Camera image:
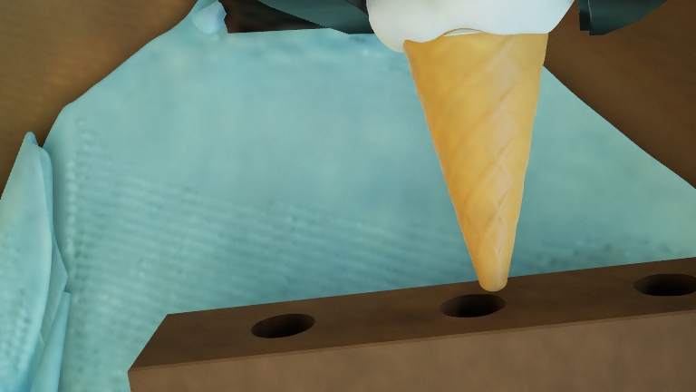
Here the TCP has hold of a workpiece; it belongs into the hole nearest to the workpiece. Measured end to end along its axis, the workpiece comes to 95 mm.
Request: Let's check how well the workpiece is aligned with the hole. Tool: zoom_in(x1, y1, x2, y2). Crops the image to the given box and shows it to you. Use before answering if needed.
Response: zoom_in(340, 50, 660, 370)
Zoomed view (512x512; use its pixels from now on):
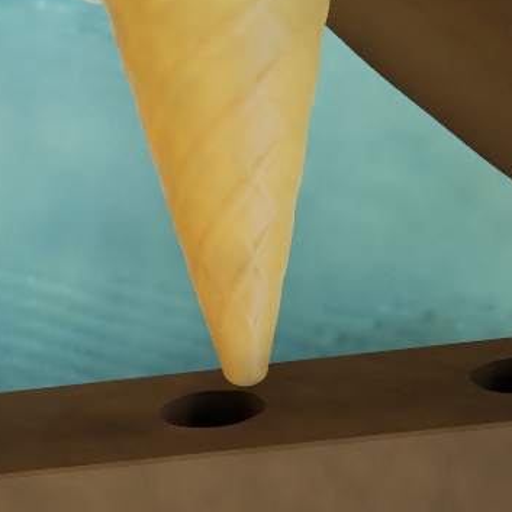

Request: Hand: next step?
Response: Swing the workpiece's back end 4 degrees closer to the camera, pivoting on its leading end. Shift the workpiece 4.8 mm left and 2.0 mm farther from the camera. Then push it straight in.
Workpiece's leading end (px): (246,385)
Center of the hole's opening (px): (212,408)
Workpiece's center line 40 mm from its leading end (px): (223,81)
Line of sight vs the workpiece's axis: 75 degrees
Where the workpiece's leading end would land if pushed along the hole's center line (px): (249,410)
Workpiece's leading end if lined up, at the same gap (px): (209,383)
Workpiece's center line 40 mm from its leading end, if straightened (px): (215,84)
